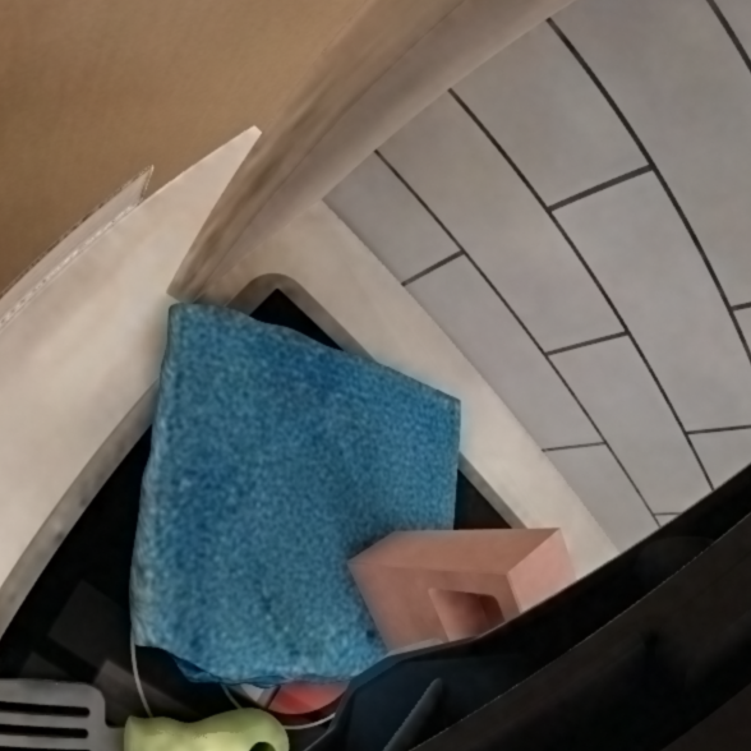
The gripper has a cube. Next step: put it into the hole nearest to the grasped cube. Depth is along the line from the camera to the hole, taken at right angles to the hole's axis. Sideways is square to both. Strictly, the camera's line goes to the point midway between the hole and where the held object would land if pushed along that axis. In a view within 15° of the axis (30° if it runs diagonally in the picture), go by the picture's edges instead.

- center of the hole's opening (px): (476, 635)
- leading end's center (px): (445, 676)
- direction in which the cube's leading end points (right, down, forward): [0.58, -0.57, 0.58]
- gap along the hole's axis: 13.2 mm
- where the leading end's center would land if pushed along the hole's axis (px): (481, 645)
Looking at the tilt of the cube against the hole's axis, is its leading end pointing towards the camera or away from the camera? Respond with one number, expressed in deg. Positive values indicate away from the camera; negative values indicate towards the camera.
0
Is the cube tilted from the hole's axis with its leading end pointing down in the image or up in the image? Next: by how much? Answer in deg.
11° up
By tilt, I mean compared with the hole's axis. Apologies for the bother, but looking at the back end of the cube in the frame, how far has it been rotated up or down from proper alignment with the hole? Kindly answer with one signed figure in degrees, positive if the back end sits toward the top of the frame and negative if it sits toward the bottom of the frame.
-11°
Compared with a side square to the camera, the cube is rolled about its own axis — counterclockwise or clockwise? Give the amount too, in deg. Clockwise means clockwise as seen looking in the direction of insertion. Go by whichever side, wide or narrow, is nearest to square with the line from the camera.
21° clockwise
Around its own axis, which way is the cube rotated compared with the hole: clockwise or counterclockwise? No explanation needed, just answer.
counterclockwise
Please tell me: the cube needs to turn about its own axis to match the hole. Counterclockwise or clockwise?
clockwise
